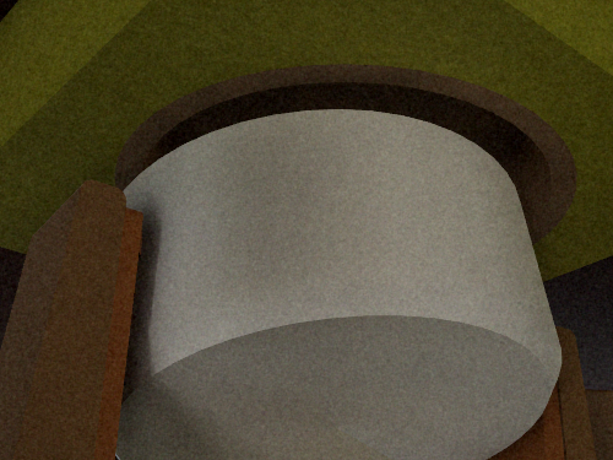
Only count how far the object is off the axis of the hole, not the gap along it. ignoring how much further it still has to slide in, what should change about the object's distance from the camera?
make it farther
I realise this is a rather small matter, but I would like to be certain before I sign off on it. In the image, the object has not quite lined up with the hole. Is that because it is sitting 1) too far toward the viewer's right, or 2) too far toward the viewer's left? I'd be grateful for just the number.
2
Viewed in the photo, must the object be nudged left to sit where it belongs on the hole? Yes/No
No
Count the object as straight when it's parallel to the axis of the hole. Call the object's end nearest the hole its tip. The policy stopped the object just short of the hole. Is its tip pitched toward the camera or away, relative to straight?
Its tip is pitched away from the camera.
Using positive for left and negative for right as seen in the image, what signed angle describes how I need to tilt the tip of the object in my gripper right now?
-6°
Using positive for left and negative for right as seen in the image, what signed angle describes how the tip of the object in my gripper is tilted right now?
6°
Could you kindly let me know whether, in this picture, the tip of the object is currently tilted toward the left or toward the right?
The tip is tilted toward the left.
